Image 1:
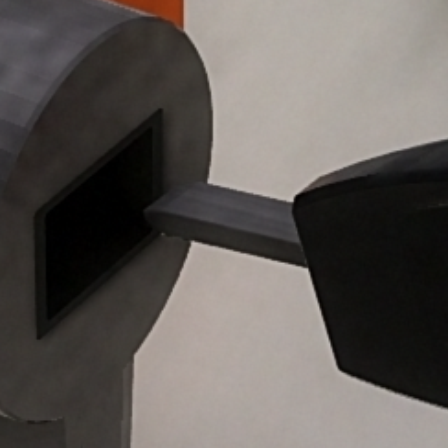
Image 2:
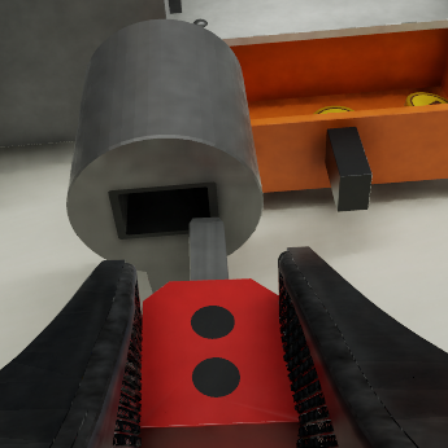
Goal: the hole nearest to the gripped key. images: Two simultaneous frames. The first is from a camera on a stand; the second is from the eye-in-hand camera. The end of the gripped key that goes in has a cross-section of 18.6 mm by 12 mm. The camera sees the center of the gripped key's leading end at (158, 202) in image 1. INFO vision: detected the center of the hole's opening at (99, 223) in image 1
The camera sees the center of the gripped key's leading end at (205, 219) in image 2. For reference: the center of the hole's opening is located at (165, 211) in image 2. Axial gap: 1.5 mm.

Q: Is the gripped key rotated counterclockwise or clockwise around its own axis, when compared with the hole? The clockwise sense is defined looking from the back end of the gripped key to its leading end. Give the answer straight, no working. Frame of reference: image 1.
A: Clockwise
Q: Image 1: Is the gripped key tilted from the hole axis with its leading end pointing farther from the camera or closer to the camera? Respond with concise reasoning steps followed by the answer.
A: If it were straight, the gripped key would be seen about 63° from end-on
It's seen about 58° from end-on
Its back end leans 63 - 58 = 5° closer to the camera, so its leading end points farther from the camera
Answer: Farther
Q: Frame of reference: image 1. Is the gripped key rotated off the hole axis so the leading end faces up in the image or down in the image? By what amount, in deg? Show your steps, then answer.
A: Leading end at (158, 202)
10 mm back along its center line: (235, 220)
If it were straight, that would be at (236, 231)
The difference has a component of 9.9 px up in the image
At about 9.32 px/mm, that's 9.9 / 9.32 = 1.1 mm
Its back end leans asin(1.1 / 10) = 6° that way, so its leading end points down in the image
Answer: Down, 6°
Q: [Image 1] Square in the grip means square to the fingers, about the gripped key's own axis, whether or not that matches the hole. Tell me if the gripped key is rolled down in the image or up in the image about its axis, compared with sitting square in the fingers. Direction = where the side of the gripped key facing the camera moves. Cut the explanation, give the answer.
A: Up
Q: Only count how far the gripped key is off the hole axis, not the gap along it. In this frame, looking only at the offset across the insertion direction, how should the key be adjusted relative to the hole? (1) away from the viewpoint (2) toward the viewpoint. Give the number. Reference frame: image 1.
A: 2
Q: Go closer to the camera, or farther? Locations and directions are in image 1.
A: Closer.
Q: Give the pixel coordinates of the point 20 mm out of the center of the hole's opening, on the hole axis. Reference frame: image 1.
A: (258, 282)
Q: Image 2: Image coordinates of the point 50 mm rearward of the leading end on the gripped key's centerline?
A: (216, 405)
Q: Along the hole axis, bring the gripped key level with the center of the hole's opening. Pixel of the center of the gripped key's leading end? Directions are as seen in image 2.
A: (205, 214)
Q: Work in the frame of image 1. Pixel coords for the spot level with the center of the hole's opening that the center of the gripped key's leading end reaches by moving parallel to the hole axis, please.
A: (147, 198)
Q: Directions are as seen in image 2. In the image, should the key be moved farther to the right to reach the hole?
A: No
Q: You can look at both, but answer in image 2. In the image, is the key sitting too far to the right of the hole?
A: Yes
